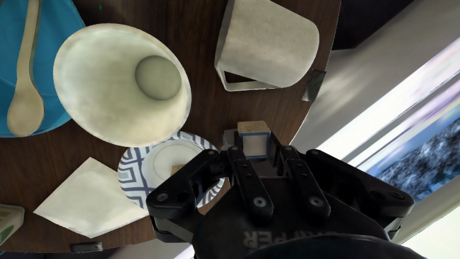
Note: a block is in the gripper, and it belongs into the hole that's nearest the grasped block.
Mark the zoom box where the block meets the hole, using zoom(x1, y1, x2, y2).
zoom(190, 120, 310, 240)
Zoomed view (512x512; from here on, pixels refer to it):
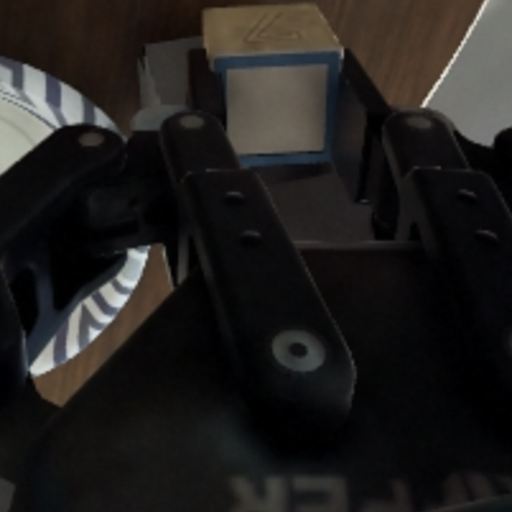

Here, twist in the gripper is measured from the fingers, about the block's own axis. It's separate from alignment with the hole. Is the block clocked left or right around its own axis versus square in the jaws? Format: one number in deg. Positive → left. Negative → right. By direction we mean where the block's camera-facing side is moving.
-0.5

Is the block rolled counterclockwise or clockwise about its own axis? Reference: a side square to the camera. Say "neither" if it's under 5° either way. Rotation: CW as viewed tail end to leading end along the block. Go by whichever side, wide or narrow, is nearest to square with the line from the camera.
counterclockwise

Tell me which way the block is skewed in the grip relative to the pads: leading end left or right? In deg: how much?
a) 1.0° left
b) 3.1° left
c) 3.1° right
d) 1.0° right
c

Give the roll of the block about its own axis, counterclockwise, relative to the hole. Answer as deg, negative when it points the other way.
-9.3

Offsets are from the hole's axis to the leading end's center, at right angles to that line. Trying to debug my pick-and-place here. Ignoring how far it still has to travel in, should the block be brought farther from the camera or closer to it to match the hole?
Farther

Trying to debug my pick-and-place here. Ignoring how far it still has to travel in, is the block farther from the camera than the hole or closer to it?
Closer

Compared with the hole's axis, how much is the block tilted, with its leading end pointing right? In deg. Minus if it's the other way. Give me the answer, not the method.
2.0

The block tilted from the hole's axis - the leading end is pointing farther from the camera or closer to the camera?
closer

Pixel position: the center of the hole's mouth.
[264, 141]

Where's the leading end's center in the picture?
[266, 134]

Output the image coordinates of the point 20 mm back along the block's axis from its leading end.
[268, 64]

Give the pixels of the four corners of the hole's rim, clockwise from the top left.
[199, 113], [297, 95], [337, 172], [226, 194]

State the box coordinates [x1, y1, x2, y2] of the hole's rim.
[199, 95, 337, 194]

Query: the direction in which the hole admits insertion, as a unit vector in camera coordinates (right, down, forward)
[0.05, 0.78, 0.63]

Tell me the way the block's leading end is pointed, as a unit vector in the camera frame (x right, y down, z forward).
[0.04, 0.92, 0.40]

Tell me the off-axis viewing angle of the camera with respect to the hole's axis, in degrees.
42.6

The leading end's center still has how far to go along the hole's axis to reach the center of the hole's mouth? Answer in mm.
23 mm

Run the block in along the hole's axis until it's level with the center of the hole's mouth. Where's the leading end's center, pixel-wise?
[263, 191]
